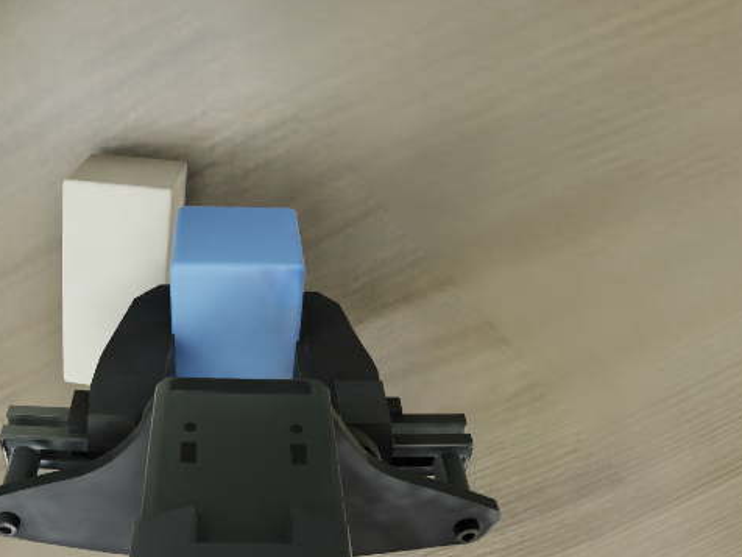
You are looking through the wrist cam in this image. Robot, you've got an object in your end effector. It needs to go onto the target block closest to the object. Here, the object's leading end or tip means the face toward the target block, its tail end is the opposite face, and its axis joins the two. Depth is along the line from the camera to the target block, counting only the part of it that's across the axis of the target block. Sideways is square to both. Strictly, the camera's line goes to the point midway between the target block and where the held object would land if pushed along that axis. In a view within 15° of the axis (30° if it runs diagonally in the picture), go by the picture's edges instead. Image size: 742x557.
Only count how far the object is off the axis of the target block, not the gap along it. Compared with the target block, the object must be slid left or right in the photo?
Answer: Left

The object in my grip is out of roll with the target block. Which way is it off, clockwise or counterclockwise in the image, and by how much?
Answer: Counterclockwise, by 3.8°.

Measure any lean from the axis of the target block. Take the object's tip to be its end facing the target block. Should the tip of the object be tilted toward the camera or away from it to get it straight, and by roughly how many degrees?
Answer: Away from the camera, 7.2°

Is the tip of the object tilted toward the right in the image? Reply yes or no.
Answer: no

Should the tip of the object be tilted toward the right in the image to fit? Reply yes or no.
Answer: yes

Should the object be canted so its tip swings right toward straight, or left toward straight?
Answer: Right
